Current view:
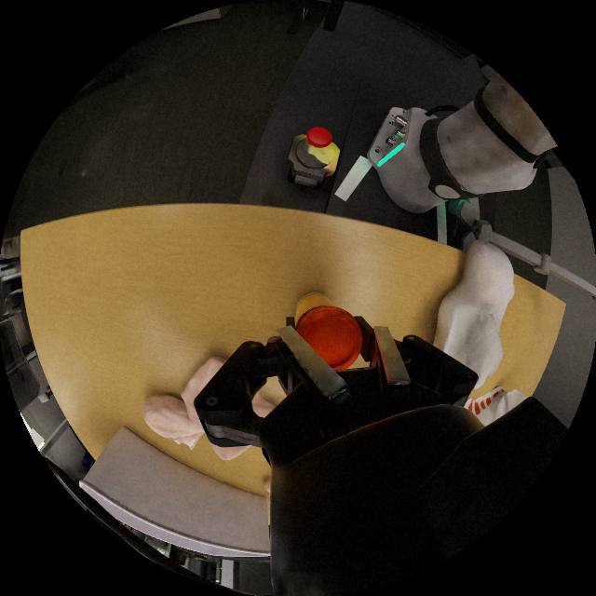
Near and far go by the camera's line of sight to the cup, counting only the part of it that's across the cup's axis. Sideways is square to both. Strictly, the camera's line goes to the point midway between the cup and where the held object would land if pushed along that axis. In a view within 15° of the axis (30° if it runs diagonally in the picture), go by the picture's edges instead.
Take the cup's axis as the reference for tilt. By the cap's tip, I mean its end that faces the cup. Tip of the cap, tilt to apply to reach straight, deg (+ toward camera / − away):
9°
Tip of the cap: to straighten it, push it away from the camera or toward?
Toward
